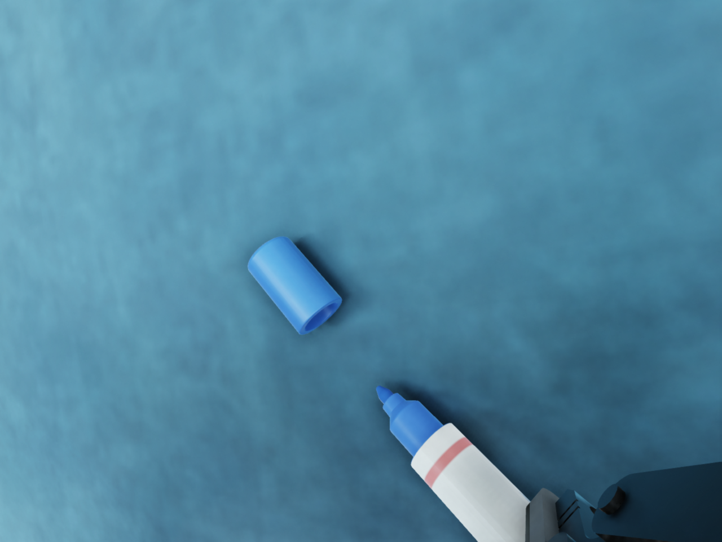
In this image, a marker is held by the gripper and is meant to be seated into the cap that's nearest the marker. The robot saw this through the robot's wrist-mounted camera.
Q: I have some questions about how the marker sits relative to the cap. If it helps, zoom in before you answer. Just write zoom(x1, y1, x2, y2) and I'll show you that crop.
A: zoom(250, 270, 480, 500)
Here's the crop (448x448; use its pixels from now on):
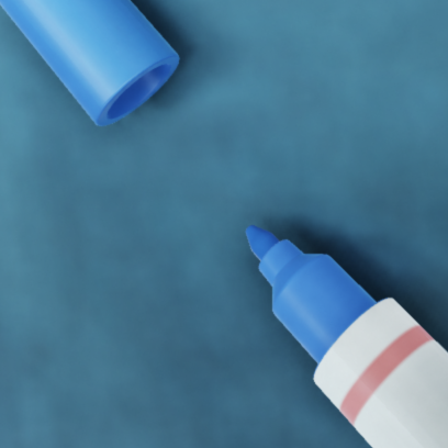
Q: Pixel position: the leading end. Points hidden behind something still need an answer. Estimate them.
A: [248, 227]
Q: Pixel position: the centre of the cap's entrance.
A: [139, 91]
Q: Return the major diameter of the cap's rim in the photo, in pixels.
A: 79
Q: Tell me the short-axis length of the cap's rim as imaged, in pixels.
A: 19
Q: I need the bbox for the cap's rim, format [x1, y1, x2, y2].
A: [107, 64, 169, 118]
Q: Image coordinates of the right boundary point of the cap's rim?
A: [169, 66]
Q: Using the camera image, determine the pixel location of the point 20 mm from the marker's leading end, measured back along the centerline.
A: [329, 313]
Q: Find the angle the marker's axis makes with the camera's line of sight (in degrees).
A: 69
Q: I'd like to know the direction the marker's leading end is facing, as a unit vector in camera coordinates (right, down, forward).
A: [-0.64, -0.56, 0.53]
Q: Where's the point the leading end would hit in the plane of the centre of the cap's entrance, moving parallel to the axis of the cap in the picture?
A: [140, 98]
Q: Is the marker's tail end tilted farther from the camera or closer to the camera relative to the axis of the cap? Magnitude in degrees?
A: 18° closer
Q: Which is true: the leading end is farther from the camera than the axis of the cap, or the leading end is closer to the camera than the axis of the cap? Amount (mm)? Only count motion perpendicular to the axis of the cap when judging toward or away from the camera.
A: 4.4 mm farther
